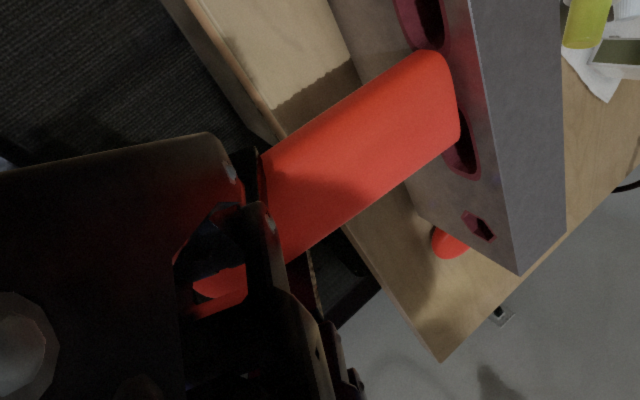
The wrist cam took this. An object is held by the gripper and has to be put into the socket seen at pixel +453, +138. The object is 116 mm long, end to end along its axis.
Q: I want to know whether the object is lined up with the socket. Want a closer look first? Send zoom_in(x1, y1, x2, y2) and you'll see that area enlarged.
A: zoom_in(240, 0, 560, 320)
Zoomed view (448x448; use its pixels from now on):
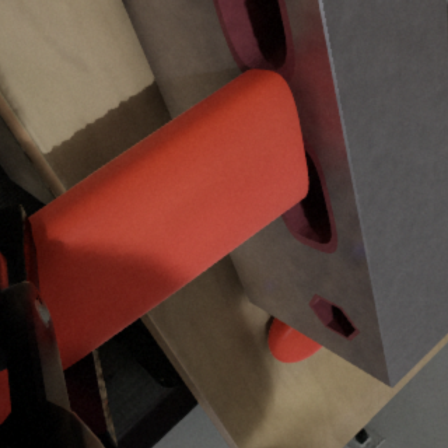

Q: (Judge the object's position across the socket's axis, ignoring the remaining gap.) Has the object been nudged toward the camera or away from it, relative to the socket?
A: Toward it

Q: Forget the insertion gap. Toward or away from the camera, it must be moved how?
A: Away from the camera

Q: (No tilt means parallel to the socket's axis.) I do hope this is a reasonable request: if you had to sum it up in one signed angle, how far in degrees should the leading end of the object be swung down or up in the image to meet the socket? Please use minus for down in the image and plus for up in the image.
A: +4°

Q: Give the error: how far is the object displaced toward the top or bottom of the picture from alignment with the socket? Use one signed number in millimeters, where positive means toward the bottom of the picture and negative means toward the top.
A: -17.1 mm

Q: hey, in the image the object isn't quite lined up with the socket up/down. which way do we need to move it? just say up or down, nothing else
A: down

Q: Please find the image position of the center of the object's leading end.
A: [277, 137]

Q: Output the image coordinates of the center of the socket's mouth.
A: [299, 194]

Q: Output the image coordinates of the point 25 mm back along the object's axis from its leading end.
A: [208, 185]

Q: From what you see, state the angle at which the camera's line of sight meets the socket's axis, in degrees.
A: 60

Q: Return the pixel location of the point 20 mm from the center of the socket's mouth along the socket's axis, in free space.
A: [253, 232]

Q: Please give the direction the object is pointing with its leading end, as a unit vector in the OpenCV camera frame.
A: [0.81, -0.57, 0.16]

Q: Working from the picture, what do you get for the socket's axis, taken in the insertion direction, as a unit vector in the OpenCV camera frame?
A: [0.76, -0.63, 0.15]

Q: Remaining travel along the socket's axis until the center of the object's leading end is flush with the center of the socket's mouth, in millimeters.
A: 4.4 mm

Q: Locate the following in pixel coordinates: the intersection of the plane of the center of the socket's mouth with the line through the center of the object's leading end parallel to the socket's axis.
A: [288, 128]

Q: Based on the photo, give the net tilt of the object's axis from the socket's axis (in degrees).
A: 5
